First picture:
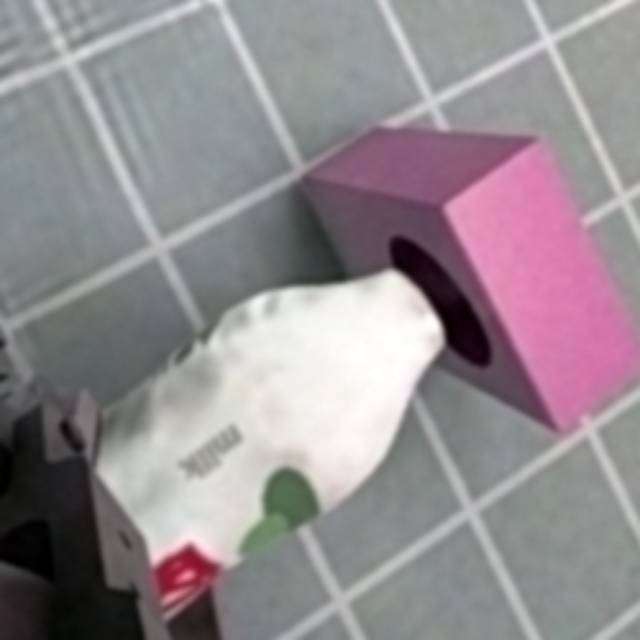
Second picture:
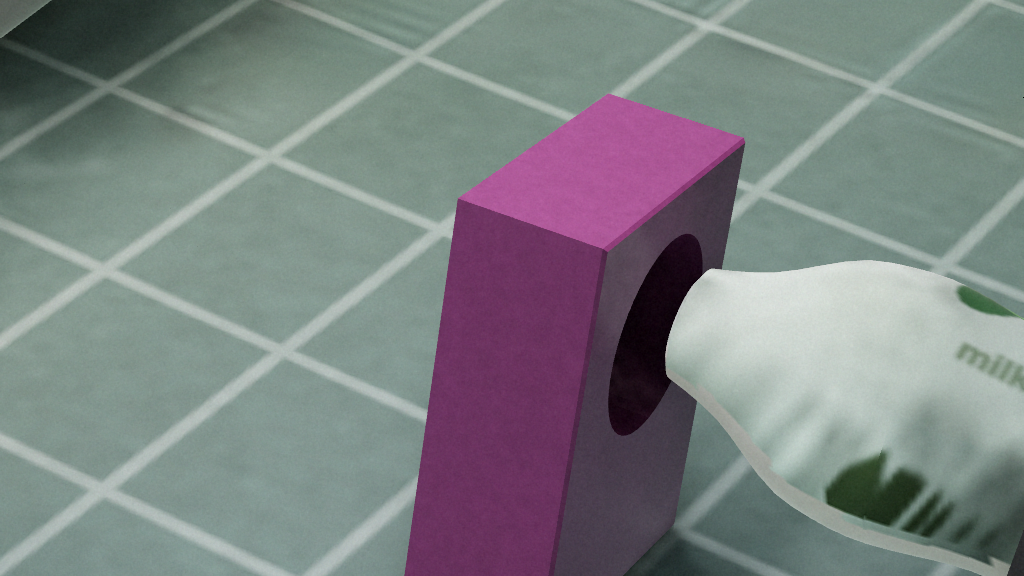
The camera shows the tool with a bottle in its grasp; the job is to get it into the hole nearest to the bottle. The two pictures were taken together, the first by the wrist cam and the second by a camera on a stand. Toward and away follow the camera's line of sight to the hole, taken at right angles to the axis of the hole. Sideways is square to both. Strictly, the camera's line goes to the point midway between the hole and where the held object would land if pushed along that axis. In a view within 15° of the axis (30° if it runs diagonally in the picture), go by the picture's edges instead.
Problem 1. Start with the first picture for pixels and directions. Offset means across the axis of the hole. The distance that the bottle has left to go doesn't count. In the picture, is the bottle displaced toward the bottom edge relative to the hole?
No
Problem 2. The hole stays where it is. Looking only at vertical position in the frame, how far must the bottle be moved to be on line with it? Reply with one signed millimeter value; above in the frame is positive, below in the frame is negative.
-1.6 mm
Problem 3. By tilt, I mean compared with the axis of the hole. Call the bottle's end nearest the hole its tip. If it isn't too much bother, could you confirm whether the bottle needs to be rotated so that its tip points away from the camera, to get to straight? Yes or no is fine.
Yes
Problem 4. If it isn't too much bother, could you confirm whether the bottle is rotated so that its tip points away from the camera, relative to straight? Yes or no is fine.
No
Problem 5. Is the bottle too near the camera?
Yes
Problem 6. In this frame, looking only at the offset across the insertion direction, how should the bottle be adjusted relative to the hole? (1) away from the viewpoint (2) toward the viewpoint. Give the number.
1
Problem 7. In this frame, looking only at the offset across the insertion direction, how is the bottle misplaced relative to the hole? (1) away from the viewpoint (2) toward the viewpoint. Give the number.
2
